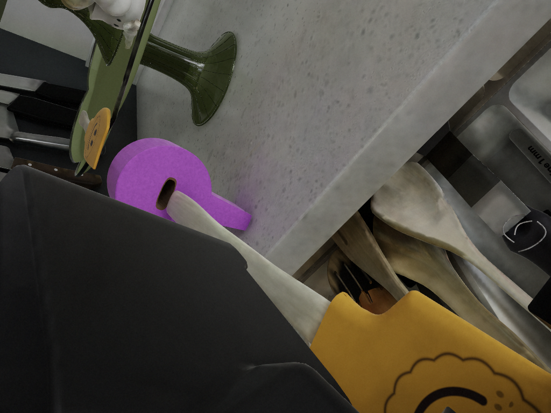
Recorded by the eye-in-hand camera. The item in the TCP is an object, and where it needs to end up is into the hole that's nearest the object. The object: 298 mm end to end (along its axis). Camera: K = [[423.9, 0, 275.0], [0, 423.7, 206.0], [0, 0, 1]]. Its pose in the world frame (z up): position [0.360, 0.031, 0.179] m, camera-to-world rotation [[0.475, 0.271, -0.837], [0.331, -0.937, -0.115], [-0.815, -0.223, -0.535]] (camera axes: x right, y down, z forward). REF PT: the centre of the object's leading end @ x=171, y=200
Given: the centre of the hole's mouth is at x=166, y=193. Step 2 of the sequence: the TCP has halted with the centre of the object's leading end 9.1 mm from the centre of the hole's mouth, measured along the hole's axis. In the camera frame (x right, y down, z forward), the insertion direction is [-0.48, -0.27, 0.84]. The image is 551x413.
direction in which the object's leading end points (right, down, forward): [-0.53, -0.29, 0.80]
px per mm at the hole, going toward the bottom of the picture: 1.3
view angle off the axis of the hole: 20°
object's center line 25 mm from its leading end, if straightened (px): x=181, y=209
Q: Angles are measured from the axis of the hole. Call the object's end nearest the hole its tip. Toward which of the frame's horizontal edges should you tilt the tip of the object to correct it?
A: Toward the bottom edge
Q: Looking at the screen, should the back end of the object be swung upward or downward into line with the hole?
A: upward
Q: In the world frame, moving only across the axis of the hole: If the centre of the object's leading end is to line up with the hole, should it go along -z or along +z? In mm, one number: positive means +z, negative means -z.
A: 2.4
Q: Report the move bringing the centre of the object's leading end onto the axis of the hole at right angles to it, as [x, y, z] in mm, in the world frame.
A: [0.0, 2.3, 2.4]
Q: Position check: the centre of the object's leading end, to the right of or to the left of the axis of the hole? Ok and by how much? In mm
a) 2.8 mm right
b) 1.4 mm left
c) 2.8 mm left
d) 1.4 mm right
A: d
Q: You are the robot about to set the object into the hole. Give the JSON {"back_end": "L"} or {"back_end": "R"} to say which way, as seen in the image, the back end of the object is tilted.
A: {"back_end": "R"}
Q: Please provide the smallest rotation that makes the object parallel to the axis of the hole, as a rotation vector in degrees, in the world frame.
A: [0, -4, 1]
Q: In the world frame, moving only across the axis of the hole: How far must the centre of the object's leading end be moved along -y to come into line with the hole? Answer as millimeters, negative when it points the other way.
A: -2.3
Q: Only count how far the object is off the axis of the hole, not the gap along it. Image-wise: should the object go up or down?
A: Up
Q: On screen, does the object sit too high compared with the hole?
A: No
